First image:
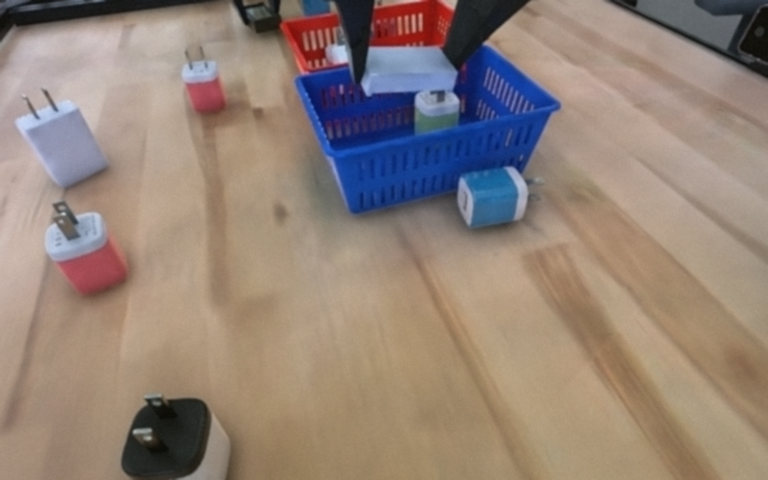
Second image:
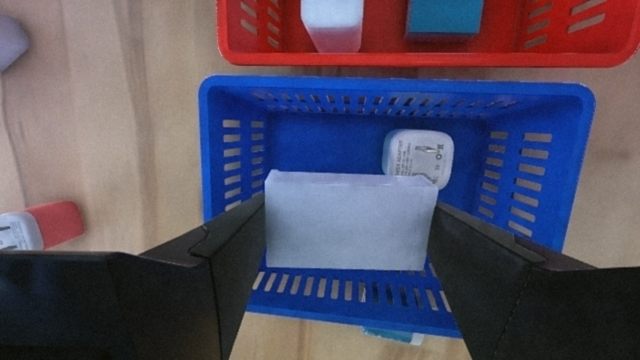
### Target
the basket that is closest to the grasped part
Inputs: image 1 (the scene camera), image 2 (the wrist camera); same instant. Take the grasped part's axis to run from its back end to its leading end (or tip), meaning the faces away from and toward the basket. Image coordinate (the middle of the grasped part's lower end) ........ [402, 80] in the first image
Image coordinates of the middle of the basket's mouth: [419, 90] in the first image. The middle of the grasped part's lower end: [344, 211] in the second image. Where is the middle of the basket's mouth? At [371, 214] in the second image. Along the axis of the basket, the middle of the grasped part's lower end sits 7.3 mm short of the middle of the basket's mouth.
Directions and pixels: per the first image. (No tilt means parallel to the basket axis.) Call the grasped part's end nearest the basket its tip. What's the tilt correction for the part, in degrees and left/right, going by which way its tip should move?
11° right
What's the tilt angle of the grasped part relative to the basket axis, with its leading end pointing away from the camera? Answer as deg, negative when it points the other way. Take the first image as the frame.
+4
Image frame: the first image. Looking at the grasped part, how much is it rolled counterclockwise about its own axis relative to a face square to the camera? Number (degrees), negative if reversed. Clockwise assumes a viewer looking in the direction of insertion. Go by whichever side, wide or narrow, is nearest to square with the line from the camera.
+25
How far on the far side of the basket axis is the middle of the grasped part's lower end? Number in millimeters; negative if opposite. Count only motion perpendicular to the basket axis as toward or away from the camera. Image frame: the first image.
-1
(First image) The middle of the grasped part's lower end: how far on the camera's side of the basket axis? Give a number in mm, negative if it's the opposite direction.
+1
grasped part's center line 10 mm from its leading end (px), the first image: [405, 66]
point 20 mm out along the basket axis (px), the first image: [420, 60]
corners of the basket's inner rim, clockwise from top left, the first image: [298, 77], [483, 44], [557, 104], [332, 152]
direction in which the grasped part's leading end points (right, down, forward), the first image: [-0.14, 0.66, 0.74]
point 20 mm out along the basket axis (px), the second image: [374, 232]
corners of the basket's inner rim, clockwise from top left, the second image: [205, 84], [586, 94], [532, 340], [214, 301]
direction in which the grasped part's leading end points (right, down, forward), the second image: [-0.02, -0.32, 0.95]
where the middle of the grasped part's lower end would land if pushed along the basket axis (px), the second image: [345, 206]
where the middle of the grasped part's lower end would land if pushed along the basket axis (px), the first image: [402, 91]
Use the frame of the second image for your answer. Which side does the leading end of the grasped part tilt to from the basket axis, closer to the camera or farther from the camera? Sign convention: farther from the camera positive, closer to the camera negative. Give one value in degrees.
-8
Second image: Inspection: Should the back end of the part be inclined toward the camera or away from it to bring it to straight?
The back end should be inclined 8° toward the camera.
